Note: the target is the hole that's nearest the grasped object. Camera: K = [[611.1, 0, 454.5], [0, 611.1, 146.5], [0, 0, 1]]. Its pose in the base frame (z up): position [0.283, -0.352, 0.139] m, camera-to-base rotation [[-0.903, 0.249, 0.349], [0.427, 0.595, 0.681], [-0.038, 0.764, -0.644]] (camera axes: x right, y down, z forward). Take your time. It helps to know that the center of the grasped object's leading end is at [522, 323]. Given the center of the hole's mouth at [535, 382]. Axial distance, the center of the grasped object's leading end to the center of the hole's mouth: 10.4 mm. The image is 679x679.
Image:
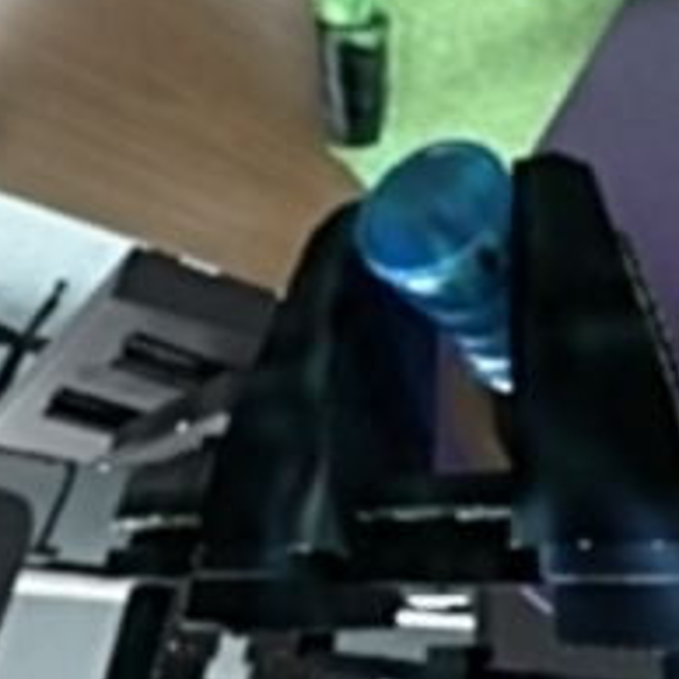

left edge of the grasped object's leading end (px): [461, 335]
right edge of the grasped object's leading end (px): [586, 310]
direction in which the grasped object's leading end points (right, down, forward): [0.42, 0.65, 0.63]
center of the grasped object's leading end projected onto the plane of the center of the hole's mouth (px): [542, 346]
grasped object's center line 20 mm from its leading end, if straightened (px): [473, 269]
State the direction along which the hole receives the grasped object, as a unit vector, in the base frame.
[0.00, 1.00, 0.00]
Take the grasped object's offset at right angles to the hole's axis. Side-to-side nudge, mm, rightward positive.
-2 mm
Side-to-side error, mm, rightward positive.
2 mm
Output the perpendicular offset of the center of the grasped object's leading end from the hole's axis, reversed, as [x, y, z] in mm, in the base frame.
[1.6, 0.0, 6.2]
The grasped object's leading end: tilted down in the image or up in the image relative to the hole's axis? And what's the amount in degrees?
4.0° down
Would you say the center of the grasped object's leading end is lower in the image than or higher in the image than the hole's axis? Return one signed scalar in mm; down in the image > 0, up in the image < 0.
-6
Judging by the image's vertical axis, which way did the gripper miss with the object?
Up
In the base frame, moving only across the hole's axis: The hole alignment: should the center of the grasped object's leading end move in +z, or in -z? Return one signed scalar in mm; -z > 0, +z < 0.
-6
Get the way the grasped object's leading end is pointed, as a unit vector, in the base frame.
[0.00, 1.00, 0.07]
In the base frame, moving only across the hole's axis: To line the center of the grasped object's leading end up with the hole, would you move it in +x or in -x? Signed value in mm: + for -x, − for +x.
-2
